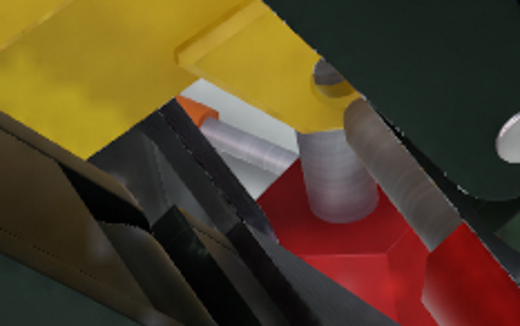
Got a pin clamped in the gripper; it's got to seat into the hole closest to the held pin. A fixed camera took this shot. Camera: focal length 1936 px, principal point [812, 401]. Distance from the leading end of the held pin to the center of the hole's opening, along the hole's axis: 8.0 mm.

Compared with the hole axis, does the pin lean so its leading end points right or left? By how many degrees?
right, 1°

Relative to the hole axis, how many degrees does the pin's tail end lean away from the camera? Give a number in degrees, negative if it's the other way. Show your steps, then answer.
If it were straight, the pin would be seen about 44° from end-on
It's seen about 40° from end-on
Its tail end leans 44 - 40 = 4° closer to the camera, so its leading end points farther from the camera
Final answer: -4

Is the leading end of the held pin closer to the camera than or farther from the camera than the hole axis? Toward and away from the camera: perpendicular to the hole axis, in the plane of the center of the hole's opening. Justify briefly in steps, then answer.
Leading end at [363, 114], hole at [345, 73]
Gap along the axis ≈ 8.0 mm
Pushed straight in, it lands at [327, 70]
Its miss has a component of 13.8 px closer to the camera
Scale that way ≈ 7.58 px/mm
Offset = 13.8 / 7.58 = 1.8 mm
Final answer: closer

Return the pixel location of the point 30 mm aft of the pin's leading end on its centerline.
[503, 291]

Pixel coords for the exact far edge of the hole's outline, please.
[360, 91]

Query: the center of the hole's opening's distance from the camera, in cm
20.4 cm

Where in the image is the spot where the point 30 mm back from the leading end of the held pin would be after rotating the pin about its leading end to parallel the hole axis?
[516, 300]
